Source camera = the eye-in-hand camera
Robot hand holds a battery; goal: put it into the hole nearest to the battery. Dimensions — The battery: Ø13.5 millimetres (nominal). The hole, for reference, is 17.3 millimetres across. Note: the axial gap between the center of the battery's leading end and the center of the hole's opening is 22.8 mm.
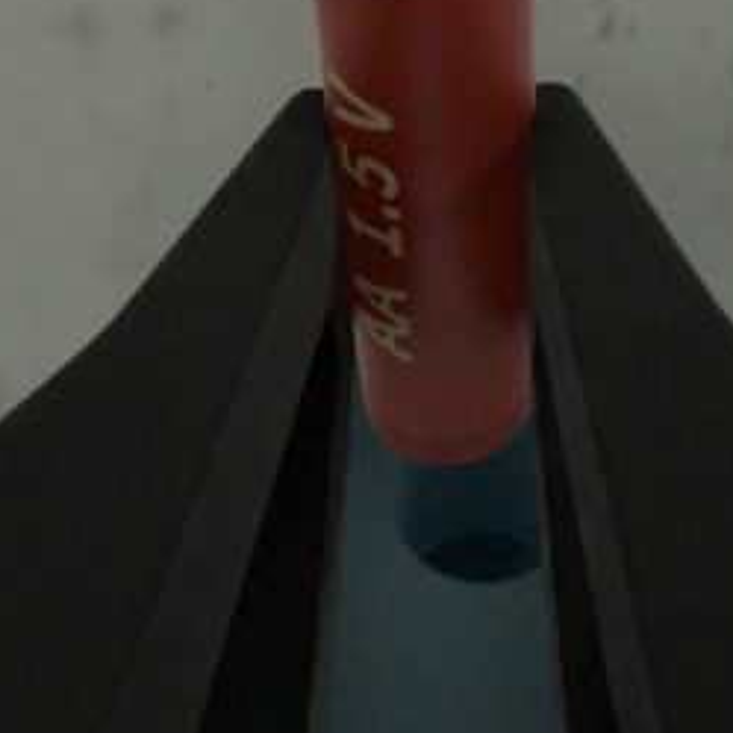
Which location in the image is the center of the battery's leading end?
[448, 399]
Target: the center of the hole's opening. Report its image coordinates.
[483, 494]
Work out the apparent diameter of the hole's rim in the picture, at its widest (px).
186
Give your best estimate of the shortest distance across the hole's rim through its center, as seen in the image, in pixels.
169
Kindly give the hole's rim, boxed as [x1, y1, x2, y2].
[390, 413, 575, 583]
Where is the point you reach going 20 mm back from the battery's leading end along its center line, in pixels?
[438, 239]
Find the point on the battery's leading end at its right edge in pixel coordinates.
[532, 396]
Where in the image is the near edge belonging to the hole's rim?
[486, 583]
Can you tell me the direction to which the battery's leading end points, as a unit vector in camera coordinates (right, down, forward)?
[0.04, 0.73, 0.69]
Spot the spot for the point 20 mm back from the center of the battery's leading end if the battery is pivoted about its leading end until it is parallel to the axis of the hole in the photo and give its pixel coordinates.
[441, 243]
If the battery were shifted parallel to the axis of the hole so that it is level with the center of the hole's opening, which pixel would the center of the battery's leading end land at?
[454, 536]
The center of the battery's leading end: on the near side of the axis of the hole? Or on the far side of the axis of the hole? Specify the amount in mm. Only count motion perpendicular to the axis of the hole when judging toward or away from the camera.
4.1 mm to the near side
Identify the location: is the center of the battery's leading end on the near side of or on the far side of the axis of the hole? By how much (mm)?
4.1 mm to the near side
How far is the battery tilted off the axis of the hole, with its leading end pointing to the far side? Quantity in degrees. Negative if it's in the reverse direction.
-1
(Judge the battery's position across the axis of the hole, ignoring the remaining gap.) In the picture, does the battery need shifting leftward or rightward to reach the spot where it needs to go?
It needs shifting rightward.
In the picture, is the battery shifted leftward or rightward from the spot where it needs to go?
It's shifted leftward.
